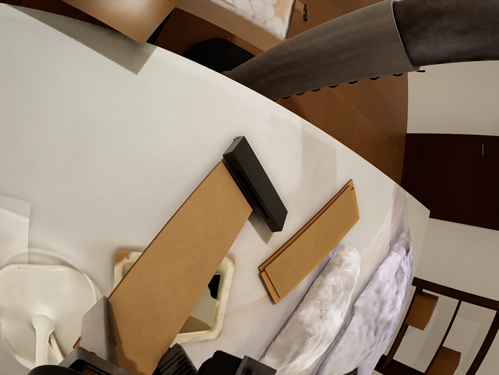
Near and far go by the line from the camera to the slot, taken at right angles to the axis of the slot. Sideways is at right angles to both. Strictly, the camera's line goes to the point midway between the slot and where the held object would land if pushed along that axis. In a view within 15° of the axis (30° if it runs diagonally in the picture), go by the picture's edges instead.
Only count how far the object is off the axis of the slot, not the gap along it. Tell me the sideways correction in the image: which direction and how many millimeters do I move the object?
Right, 18.8 mm
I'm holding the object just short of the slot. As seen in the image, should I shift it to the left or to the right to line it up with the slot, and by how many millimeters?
To the right, 18.8 mm
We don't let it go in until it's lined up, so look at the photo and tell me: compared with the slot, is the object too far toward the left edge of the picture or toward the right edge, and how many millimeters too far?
Toward the left edge, 18.8 mm
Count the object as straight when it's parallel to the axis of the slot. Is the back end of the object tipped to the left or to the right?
left
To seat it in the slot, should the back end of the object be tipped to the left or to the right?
right
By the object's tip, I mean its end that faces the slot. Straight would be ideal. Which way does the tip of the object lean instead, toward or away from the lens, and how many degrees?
Toward the lens, 5°
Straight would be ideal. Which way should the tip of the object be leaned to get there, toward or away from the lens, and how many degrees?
Away from the lens, 5°
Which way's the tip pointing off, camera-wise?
Toward the camera.
